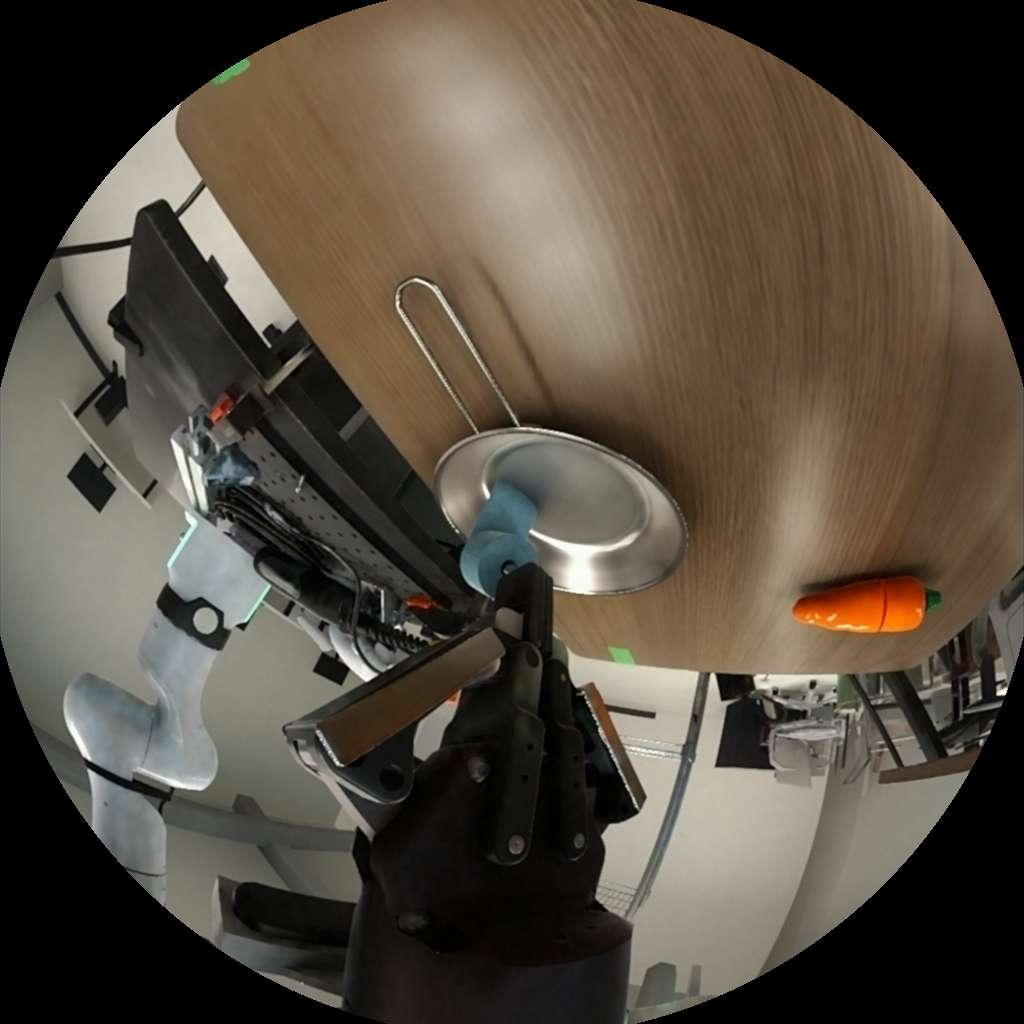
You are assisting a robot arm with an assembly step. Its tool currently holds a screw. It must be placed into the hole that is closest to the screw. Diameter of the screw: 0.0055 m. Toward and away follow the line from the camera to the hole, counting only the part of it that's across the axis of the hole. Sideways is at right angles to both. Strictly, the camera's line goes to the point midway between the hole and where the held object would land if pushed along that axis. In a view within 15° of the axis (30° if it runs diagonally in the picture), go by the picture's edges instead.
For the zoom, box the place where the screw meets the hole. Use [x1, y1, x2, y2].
[450, 530, 550, 630]
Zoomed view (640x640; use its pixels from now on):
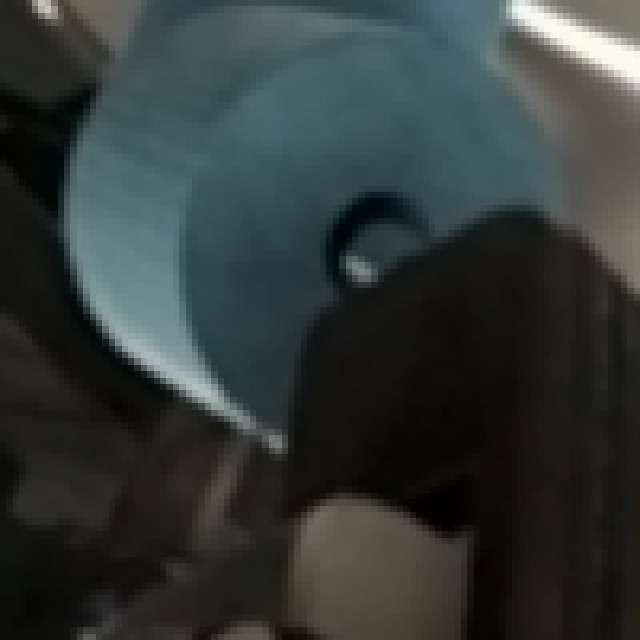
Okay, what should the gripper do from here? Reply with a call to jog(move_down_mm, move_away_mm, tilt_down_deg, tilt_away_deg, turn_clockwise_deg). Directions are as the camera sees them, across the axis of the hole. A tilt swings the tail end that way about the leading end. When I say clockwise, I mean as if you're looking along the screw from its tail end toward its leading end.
jog(-0.7, 1.9, -5, -1, 0)
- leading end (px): (378, 258)
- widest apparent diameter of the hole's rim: 120 px
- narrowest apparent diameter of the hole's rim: 105 px
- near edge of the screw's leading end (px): (346, 246)
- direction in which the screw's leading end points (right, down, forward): [-0.42, -0.12, 0.90]
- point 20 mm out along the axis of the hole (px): (514, 301)
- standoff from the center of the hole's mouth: 3.9 mm
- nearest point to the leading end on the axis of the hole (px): (403, 258)
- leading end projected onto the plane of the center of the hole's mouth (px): (355, 249)
